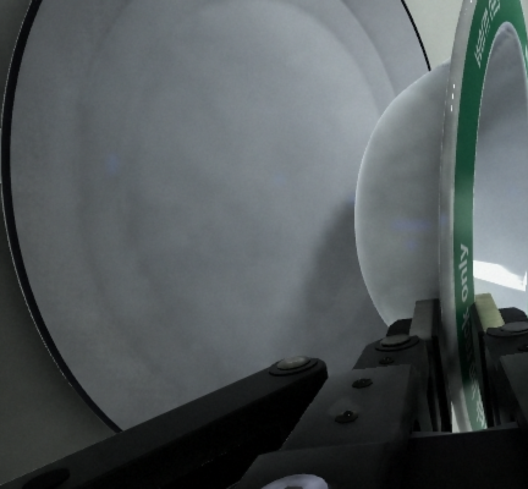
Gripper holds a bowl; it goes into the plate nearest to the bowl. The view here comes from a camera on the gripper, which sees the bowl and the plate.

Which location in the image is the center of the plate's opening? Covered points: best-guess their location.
(327, 191)
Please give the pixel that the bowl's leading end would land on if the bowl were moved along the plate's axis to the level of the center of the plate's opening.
(369, 216)
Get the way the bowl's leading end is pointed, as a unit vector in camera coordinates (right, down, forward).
[-0.93, -0.03, 0.38]
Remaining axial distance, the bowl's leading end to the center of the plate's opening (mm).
12.2 mm
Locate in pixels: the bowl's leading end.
(394, 217)
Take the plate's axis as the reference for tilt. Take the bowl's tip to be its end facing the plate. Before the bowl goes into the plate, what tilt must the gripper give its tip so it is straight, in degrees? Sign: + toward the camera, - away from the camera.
-10°
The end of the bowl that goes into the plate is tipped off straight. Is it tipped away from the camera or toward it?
toward
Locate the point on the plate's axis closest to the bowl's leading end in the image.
(354, 191)
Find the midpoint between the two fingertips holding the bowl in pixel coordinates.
(457, 332)
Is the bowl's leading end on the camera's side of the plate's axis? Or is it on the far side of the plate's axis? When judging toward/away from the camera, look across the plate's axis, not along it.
far side
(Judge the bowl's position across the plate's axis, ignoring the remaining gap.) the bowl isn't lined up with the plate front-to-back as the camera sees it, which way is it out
back, away from the camera
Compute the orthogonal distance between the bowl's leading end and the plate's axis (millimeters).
28.3 mm
